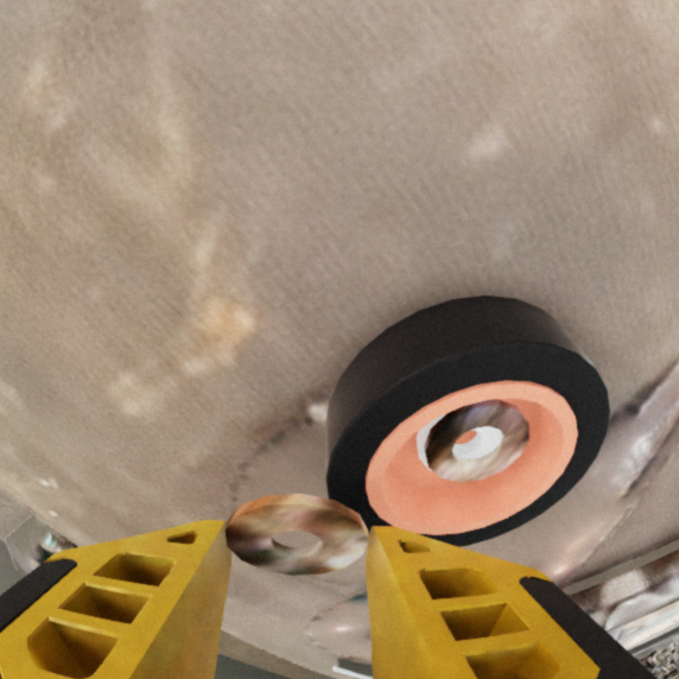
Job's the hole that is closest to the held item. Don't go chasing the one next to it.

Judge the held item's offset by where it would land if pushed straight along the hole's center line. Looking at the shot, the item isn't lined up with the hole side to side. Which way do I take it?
Right
